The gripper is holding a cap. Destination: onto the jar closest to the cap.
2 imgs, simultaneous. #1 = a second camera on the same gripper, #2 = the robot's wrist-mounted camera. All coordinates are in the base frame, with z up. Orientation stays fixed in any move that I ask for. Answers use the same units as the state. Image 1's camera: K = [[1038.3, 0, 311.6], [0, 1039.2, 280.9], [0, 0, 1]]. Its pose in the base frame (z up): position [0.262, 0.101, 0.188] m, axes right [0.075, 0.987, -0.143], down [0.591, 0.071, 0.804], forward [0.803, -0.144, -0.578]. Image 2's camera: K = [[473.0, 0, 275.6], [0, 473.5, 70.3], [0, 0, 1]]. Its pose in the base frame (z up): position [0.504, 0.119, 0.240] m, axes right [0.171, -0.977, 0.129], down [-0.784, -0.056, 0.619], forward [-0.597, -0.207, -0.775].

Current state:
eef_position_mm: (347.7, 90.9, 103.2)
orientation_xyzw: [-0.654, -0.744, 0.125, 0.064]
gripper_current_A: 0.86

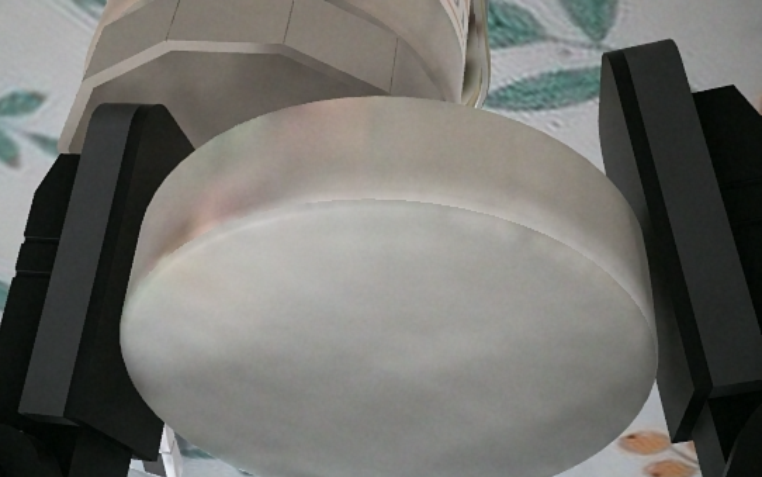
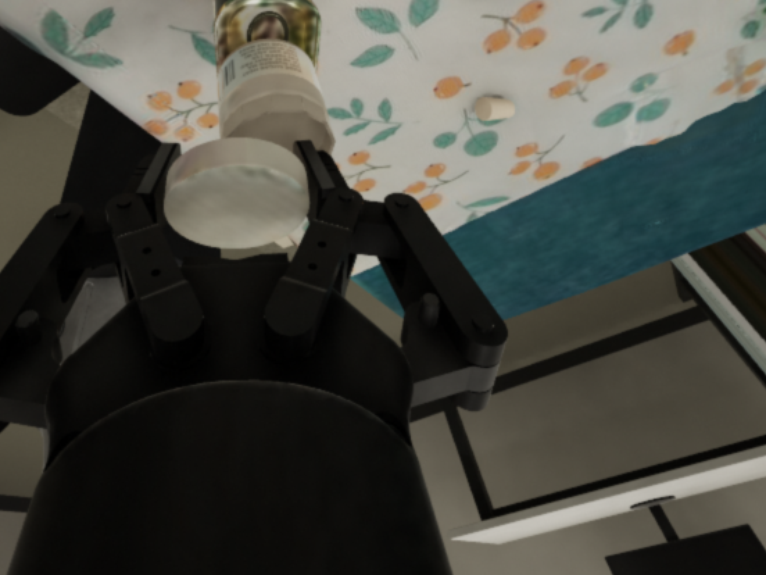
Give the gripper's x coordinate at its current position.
347.7 mm

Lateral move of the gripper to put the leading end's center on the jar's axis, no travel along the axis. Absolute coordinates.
(350.8, 72.7, 103.2)
